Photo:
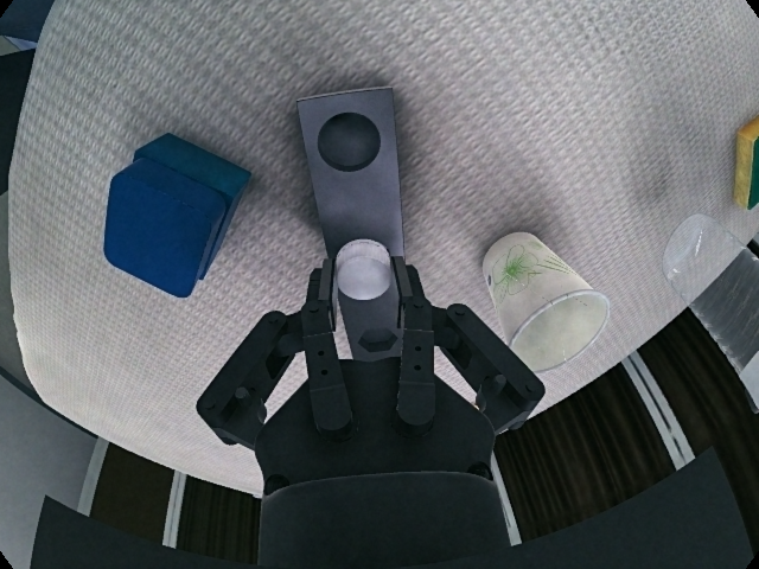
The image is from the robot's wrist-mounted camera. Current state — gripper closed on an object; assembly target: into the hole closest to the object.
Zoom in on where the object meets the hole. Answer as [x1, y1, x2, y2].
[290, 190, 410, 310]
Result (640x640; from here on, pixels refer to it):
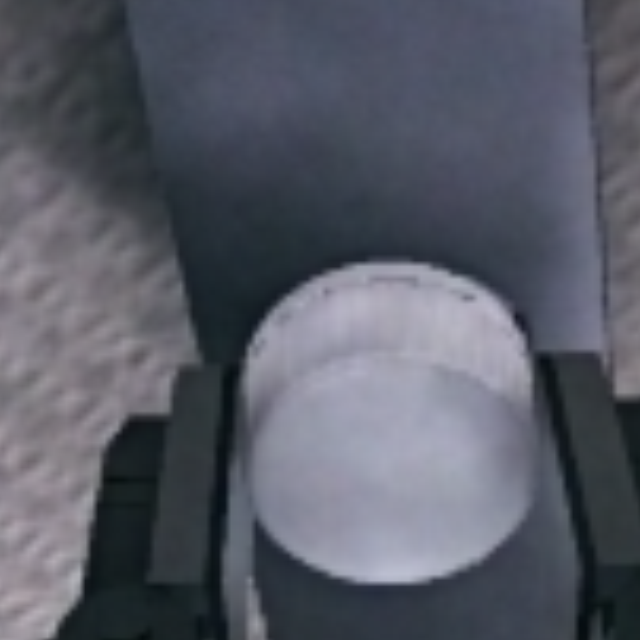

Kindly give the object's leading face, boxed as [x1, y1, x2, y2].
[244, 260, 528, 490]

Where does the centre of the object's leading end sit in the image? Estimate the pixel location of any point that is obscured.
(387, 380)

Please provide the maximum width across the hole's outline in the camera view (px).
275

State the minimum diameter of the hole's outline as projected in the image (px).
222

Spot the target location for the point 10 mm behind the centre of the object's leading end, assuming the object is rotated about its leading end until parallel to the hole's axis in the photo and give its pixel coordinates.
(390, 433)

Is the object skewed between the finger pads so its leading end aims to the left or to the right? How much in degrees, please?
0°

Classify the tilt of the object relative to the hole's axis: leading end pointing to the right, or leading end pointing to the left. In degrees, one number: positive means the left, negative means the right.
-1

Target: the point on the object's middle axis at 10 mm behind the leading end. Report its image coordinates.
(389, 434)

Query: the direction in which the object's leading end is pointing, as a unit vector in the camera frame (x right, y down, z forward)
[-0.07, -0.63, 0.77]

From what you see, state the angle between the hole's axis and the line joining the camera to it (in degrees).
35

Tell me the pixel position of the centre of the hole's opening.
(403, 382)

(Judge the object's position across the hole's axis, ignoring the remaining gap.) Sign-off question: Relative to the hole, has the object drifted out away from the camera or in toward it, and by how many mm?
In toward the camera, 7.1 mm

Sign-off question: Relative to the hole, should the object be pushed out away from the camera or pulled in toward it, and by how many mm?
Out away from the camera, 7.1 mm

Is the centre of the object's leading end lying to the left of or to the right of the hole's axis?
left

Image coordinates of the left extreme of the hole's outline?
(266, 393)

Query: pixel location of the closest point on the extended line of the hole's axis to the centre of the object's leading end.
(407, 429)
